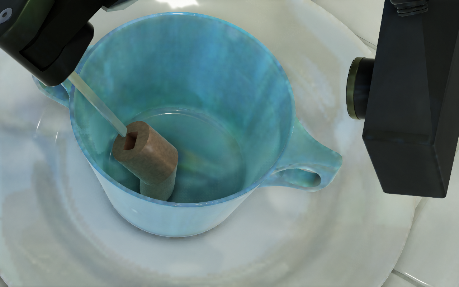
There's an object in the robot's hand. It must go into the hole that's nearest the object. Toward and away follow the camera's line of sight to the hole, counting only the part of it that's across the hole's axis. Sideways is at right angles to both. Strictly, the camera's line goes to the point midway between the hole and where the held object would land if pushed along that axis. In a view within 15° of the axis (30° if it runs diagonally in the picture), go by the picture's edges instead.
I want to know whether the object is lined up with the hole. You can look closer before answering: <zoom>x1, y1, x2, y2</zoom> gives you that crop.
<zoom>50, 80, 150, 180</zoom>
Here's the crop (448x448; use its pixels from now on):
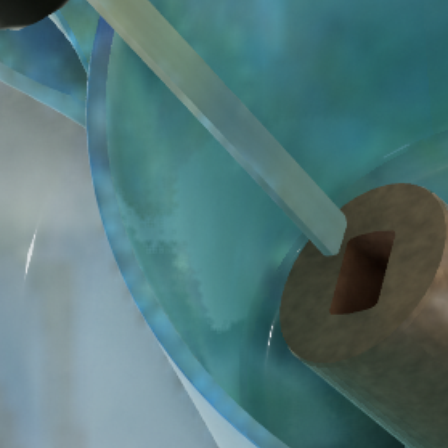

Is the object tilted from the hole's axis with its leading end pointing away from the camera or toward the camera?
Away

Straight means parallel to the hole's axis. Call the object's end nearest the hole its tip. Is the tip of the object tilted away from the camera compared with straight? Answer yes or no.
yes

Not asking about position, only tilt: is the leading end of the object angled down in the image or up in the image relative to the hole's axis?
Down

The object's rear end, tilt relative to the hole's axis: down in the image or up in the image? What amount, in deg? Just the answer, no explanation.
Up, 5 deg

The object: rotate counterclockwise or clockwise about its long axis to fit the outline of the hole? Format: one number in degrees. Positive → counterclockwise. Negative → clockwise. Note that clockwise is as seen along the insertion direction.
3

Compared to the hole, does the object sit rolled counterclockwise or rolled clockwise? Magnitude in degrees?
Clockwise, 3 deg

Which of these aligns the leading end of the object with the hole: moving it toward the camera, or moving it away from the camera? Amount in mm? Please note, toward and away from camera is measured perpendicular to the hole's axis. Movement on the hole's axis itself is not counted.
Away, 2 mm

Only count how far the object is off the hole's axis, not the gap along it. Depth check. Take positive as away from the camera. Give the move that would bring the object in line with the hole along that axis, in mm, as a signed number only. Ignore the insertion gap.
+2
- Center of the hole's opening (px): (362,272)
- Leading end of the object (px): (337,238)
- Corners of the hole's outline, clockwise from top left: (348,237), (397,226), (376,307), (327,318)
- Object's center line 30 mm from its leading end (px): (179,70)
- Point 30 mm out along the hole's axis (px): (168,110)
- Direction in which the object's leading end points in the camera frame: [0.44, 0.52, 0.73]
